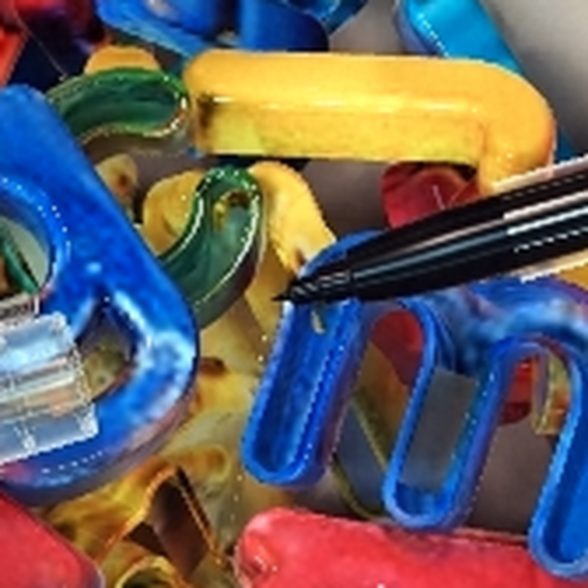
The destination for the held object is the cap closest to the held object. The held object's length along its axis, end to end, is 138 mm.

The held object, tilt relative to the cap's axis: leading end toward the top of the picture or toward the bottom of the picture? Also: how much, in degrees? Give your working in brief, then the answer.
Leading end at (267, 301)
20 mm back along its center line: (510, 231)
If it were straight, that would be at (509, 229)
The difference has a component of 2.1 px toward the bottom of the picture
At about 12.62 px/mm, that's 2.1 / 12.62 = 0.2 mm
Its rear end leans asin(0.2 / 20) = 1° that way, so its leading end points toward the top of the picture
So: up, 1°
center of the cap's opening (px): (78, 373)
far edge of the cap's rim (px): (82, 372)
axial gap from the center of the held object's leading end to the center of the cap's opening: 16.2 mm
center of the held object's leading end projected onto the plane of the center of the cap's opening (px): (71, 360)
